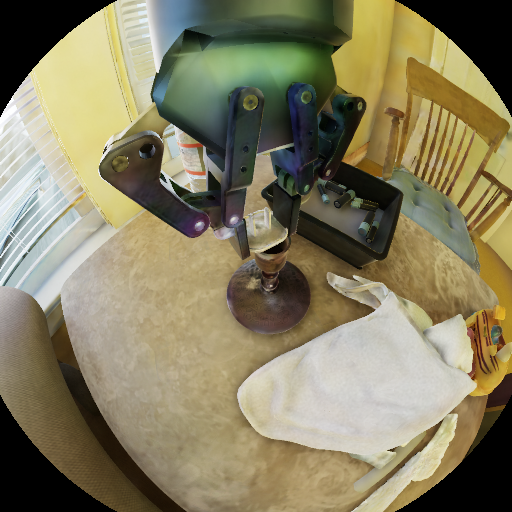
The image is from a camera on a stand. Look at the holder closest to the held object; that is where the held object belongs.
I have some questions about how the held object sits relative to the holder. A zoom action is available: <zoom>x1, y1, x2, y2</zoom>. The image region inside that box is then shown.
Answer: <zoom>210, 200, 310, 300</zoom>
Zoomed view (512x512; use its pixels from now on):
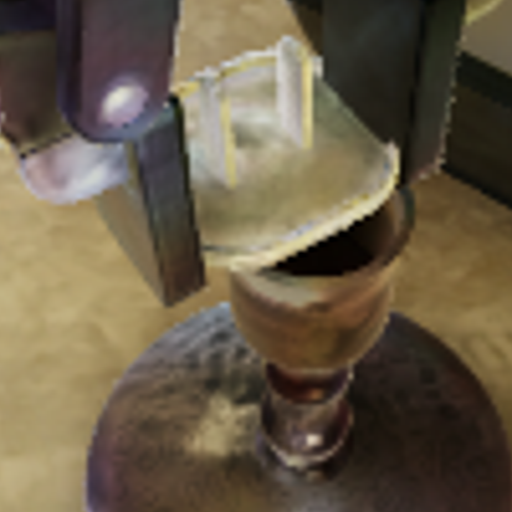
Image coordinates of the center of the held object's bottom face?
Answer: (259, 159)
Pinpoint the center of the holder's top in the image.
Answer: (313, 204)
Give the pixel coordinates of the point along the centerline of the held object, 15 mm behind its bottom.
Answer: (255, 85)
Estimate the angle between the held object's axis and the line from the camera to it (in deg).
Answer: 41.4°
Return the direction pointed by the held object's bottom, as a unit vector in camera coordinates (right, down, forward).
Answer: [0.05, 0.56, 0.83]
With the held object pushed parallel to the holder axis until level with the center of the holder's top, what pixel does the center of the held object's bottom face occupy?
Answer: (259, 176)
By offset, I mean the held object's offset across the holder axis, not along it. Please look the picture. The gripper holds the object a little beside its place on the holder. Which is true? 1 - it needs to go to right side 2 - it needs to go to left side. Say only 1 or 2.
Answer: 1
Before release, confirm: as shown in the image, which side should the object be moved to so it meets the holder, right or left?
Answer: Right
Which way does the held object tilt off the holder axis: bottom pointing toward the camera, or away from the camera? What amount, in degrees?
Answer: away, 0.8°
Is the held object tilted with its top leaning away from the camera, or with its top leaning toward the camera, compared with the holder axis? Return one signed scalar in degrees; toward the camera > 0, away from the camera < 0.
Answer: 0.8
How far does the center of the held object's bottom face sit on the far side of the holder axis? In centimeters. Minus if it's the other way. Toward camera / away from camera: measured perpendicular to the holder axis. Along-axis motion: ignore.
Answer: 0.53
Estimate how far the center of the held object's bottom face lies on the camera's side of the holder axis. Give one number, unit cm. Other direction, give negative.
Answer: -0.53
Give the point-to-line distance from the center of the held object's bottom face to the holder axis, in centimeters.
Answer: 0.95 cm
